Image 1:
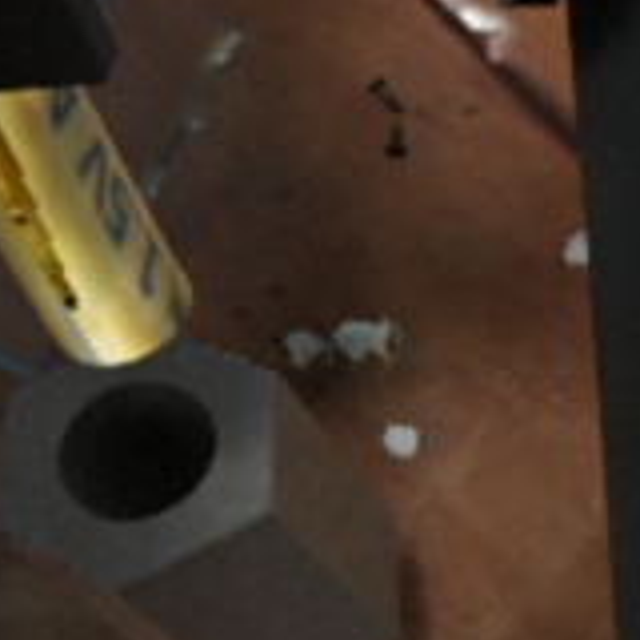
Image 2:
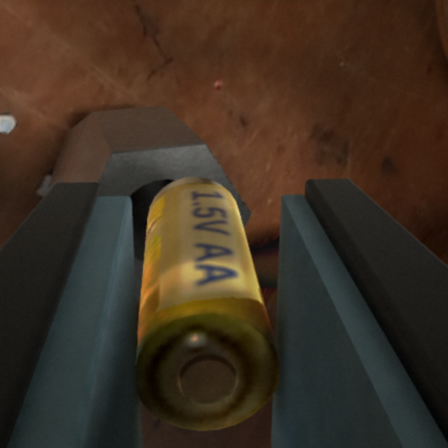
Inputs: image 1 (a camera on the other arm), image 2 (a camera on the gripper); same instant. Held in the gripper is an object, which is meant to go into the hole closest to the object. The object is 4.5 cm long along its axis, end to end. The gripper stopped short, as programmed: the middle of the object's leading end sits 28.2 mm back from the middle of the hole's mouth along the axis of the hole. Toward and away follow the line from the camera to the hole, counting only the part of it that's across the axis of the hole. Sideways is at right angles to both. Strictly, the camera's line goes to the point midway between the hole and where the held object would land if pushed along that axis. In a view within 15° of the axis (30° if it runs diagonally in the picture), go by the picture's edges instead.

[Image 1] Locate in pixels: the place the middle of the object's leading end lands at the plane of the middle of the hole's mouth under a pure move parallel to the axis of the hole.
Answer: (228, 444)
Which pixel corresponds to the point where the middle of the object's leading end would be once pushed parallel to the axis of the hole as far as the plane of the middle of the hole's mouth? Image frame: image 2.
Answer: (161, 173)
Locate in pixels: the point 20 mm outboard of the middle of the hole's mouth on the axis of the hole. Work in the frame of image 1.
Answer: (51, 363)
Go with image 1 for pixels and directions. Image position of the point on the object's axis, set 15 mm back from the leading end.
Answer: (57, 208)
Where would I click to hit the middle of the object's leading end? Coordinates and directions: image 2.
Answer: (193, 219)
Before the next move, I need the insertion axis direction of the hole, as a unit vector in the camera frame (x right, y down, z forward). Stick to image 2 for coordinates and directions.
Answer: [-0.21, -0.36, 0.91]
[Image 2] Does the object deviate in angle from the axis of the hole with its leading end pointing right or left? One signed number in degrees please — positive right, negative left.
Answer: 10
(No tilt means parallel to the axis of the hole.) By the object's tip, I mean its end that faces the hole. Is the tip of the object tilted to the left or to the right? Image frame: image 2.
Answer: The tip is tilted to the right.
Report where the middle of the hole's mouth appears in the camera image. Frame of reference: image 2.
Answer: (164, 225)
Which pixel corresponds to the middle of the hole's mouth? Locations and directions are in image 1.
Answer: (131, 450)
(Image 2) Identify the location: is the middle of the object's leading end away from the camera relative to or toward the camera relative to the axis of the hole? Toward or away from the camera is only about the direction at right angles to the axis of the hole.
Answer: toward
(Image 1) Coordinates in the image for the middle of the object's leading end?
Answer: (120, 316)
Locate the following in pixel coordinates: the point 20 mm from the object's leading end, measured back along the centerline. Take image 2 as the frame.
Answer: (198, 272)
